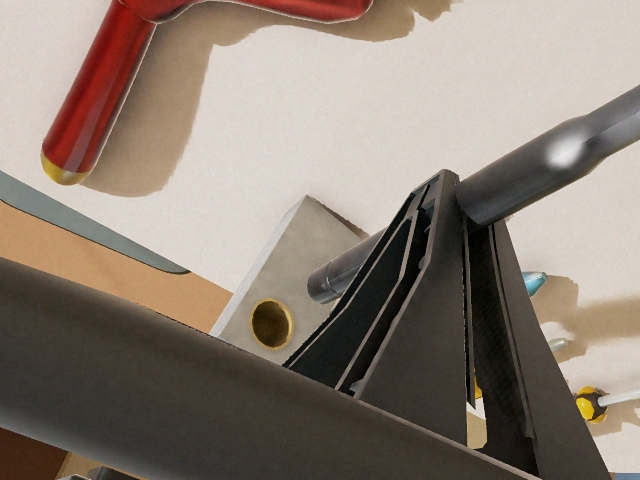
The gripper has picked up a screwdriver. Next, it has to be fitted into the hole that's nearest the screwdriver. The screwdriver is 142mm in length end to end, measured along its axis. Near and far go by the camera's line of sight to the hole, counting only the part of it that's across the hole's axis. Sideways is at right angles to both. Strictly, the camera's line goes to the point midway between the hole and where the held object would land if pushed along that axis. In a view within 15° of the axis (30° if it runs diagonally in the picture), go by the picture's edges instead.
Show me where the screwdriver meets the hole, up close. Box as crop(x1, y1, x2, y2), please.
crop(240, 230, 410, 400)
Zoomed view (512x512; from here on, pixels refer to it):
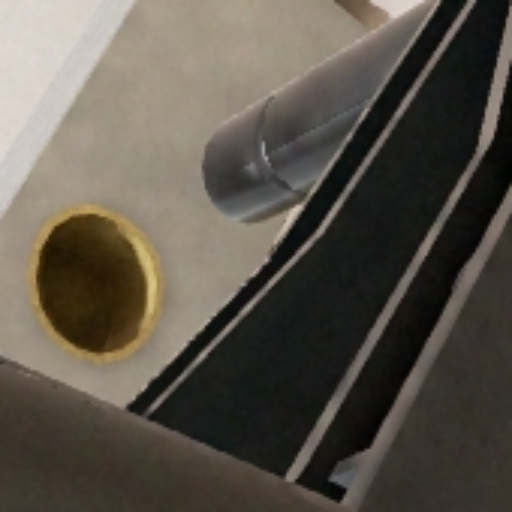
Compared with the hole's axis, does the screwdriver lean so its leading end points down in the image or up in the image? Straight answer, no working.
Up
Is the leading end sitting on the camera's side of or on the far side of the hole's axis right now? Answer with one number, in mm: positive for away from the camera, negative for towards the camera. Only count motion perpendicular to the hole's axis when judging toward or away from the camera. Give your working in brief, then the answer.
Leading end at (243,172), hole at (96,283)
Gap along the axis ≈ 28.8 mm
Pushed straight in, it lands at (107,262)
Its miss has a component of 20.5 px away from the camera
Scale that way ≈ 7.65 px/mm
Offset = 20.5 / 7.65 = 2.7 mm
Answer: 2.7
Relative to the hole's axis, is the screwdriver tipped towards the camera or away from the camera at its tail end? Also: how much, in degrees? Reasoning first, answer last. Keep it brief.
If it were straight, the screwdriver would be seen about 39° from end-on
It's seen about 30° from end-on
Its tail end leans 39 - 30 = 9° towards the camera, so its leading end points away from the camera
Answer: 9° towards
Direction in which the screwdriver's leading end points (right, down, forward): [-0.44, 0.30, 0.85]
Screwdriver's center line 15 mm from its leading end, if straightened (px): (327,116)
